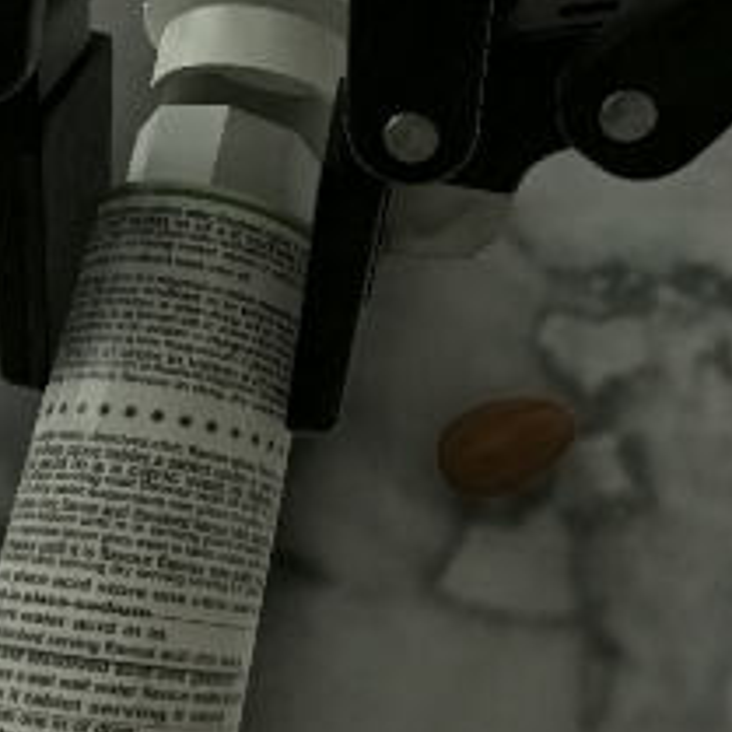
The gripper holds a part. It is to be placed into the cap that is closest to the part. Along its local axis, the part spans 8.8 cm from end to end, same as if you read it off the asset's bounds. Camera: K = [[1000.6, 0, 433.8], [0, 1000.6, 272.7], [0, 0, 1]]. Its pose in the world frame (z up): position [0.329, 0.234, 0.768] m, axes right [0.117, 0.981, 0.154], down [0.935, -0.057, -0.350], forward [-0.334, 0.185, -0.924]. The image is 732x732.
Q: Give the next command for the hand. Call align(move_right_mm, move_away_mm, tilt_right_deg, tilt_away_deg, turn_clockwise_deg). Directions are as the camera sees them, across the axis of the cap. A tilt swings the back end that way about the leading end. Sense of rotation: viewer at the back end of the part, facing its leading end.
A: align(2.7, 0.3, 1, 1, 0)

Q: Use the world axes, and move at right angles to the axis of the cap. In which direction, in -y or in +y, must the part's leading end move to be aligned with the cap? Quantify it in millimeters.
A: 2.6 mm +y

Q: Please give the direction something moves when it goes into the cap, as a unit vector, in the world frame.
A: [-0.97, 0.23, 0.04]

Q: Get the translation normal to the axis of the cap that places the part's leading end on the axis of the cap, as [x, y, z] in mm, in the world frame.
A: [0.6, 2.6, -0.6]

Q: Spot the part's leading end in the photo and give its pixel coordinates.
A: (231, 148)

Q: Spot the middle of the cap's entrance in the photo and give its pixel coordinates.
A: (257, 121)

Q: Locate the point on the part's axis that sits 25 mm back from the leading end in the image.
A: (190, 328)

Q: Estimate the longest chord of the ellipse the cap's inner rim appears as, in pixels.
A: 190

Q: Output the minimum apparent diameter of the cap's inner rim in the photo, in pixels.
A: 84

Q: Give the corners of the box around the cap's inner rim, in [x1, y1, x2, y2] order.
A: [164, 71, 350, 163]

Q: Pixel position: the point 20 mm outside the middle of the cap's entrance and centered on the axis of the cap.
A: (229, 260)

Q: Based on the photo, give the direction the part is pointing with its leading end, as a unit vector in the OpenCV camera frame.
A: [0.13, -0.93, 0.35]

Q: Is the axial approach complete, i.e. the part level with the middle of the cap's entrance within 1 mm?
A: No

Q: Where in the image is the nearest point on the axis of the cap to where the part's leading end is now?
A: (251, 154)

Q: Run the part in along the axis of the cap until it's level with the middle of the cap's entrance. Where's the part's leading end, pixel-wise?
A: (237, 116)
